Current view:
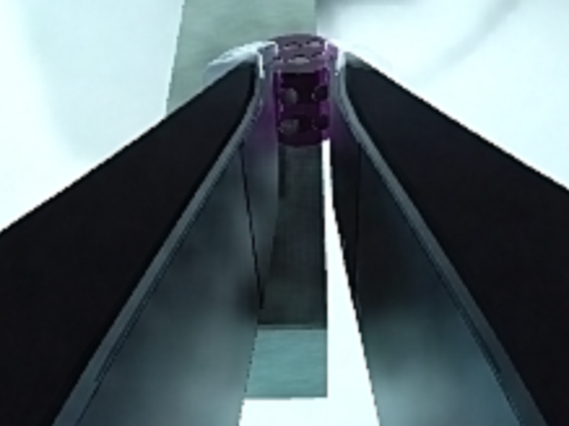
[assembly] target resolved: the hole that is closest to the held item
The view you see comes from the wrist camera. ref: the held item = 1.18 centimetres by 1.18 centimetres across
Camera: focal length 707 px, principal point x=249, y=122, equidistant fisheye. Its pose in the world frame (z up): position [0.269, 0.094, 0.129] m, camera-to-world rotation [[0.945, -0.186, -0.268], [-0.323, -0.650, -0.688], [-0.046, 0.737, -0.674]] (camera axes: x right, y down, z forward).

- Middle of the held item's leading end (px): x=299, y=123
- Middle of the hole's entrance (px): x=240, y=162
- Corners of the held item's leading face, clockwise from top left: x=254, y=108, x=329, y=98, x=348, y=140, x=266, y=151
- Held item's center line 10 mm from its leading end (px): x=297, y=64
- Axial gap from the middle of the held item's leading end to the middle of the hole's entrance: 4.9 mm
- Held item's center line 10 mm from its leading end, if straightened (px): x=296, y=75
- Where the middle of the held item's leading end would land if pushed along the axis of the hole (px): x=300, y=145
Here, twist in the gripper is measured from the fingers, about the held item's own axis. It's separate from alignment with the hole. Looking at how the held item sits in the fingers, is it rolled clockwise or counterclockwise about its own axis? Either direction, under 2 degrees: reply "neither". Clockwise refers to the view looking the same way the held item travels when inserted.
Counterclockwise
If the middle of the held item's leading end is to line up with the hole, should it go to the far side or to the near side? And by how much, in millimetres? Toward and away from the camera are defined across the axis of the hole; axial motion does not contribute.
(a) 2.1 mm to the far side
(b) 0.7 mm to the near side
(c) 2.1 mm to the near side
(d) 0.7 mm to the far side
c
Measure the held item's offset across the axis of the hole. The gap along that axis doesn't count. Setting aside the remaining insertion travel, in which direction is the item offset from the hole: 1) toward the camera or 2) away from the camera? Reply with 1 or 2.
2
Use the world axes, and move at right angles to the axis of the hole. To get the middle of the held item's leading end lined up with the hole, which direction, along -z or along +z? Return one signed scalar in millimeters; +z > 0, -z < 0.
3.0
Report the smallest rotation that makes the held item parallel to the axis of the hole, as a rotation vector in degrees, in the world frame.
[14, -3, 0]
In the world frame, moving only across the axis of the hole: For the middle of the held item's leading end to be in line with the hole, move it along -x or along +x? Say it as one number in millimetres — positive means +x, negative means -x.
-8.9
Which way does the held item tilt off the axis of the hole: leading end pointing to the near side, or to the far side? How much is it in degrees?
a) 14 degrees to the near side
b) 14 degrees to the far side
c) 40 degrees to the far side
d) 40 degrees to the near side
a
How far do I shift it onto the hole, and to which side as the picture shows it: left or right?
9.4 mm to the left
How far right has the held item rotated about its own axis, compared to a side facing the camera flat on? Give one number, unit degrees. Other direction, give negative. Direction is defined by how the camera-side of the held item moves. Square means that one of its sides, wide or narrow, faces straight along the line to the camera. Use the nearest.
9
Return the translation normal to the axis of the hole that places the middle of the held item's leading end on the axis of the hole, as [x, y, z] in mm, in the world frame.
[-8.9, 2.2, 3.0]
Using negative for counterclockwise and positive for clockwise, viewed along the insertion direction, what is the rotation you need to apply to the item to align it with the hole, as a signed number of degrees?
+11°
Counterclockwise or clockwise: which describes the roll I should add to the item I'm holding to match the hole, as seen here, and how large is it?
Clockwise, 11°.
